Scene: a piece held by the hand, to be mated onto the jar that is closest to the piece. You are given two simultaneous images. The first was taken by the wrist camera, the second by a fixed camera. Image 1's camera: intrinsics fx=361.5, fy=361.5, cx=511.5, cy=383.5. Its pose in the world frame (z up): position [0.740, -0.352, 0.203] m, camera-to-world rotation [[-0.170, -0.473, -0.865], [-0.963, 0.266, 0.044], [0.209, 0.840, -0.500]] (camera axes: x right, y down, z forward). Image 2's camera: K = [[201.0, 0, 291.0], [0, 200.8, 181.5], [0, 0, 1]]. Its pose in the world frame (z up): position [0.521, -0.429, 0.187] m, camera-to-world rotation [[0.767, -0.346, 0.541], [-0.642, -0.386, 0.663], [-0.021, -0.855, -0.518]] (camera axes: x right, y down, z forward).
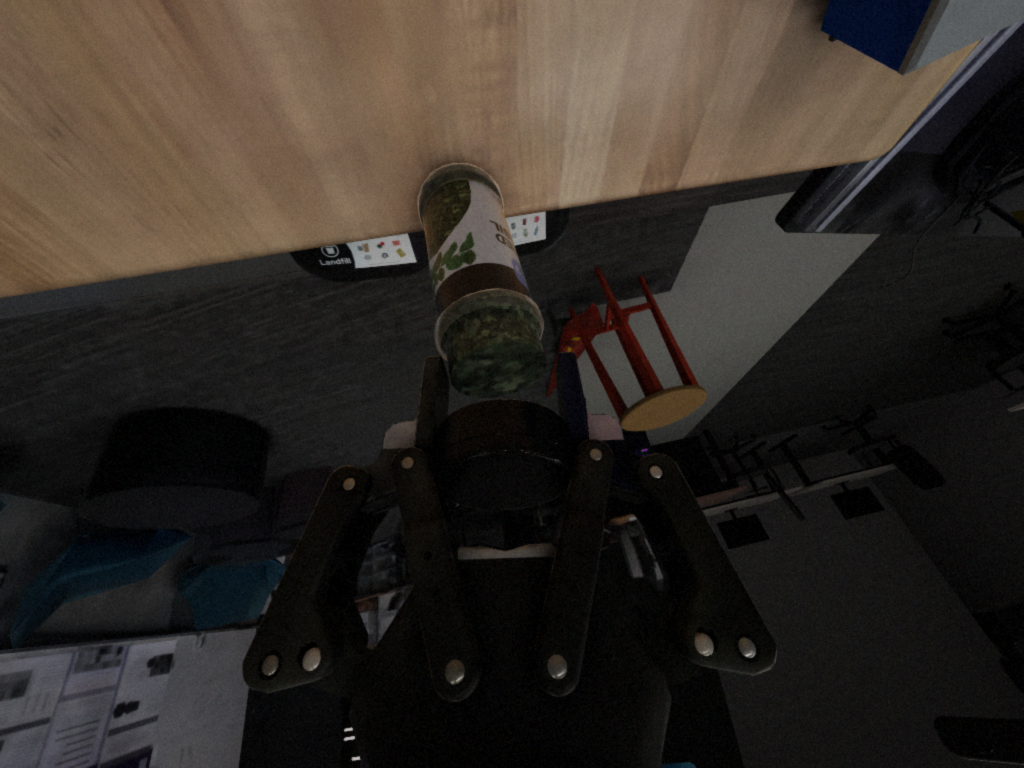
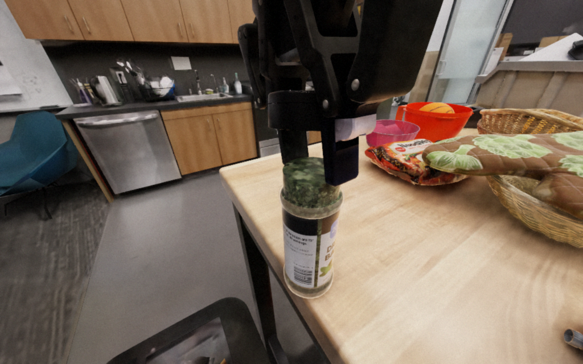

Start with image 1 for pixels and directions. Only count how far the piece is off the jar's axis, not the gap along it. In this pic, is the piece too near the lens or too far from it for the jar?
Too far
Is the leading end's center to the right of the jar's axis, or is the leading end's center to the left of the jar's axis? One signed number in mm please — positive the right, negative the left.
-4
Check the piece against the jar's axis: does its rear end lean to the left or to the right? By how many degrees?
9° left
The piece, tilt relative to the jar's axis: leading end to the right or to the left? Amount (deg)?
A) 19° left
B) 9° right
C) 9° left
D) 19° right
B
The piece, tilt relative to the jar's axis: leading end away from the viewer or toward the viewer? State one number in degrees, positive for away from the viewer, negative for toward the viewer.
+10
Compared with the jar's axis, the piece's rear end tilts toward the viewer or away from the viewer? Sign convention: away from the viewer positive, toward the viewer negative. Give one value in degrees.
-10
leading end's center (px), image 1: (502, 437)
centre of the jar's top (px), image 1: (499, 373)
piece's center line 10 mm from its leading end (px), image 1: (503, 460)
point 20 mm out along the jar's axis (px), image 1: (508, 414)
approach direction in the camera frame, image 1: [-0.21, -0.84, 0.50]
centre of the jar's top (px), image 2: (311, 169)
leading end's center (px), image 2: (307, 128)
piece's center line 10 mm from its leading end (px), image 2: (308, 111)
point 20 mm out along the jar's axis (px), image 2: (312, 141)
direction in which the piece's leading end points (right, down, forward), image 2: [-0.03, 0.95, 0.32]
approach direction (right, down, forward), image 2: [0.02, 0.86, 0.52]
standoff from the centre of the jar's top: 28 mm
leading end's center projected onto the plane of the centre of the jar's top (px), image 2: (306, 167)
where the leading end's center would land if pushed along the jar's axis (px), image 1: (489, 377)
